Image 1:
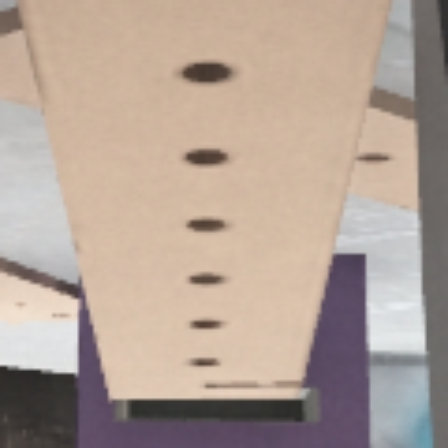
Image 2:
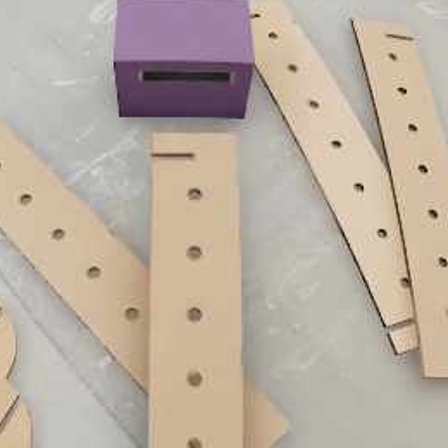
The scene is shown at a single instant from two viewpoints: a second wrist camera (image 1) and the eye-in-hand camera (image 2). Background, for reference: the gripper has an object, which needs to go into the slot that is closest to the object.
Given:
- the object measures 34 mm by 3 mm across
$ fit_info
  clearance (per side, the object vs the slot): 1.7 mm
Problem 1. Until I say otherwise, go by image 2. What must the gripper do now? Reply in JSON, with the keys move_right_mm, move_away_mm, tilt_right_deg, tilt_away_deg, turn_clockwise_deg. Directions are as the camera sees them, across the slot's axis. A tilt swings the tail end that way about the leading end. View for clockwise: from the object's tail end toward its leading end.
{"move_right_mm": -2.5, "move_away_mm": 0.4, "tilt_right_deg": 0, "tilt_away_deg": -7, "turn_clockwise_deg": 1}
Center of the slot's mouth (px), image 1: x=216, y=403
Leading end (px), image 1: x=204, y=390
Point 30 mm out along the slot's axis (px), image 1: x=217, y=389
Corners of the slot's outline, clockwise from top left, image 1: x=122, y=386, x=310, y=388, x=311, y=421, x=122, y=419
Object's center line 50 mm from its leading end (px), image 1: x=204, y=316
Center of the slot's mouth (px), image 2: x=186, y=76
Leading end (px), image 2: x=193, y=134
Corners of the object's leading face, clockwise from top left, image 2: x=150, y=133, x=236, y=133, x=235, y=137, x=151, y=136
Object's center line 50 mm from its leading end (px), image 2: x=195, y=250
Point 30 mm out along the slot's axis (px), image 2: x=187, y=130
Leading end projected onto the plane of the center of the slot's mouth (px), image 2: x=192, y=75
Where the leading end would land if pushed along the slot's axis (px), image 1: x=204, y=406
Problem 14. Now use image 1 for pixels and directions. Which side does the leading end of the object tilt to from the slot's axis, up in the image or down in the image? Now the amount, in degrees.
Down, 7°
